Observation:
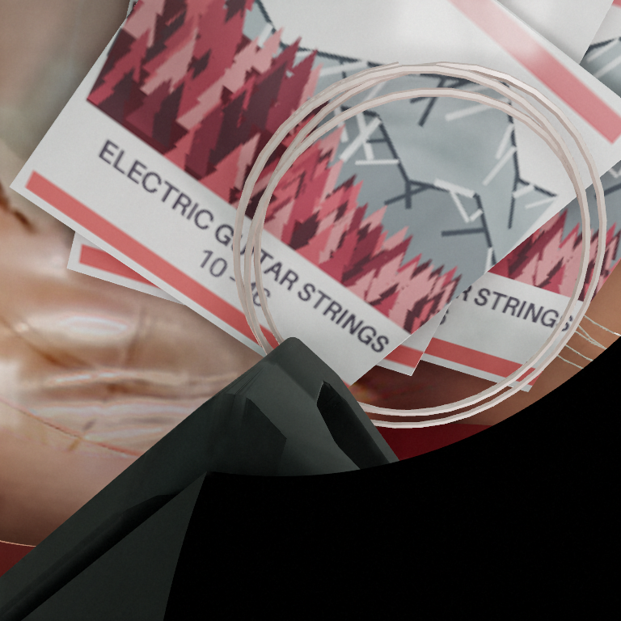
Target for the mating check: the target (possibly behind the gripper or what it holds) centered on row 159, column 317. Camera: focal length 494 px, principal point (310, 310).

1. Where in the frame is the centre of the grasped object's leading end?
(415, 258)
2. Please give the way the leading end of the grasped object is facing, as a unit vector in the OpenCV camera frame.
[0.03, -0.35, 0.93]
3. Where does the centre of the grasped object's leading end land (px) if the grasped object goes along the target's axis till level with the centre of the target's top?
(399, 232)
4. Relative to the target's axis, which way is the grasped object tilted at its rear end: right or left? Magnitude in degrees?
Right, 1°
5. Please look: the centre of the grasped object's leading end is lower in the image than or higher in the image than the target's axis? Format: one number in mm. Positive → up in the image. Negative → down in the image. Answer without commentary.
-16.5
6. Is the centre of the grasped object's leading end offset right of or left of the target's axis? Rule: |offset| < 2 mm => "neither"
Right
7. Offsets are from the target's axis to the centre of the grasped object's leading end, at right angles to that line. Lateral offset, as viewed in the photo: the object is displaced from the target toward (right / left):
Right
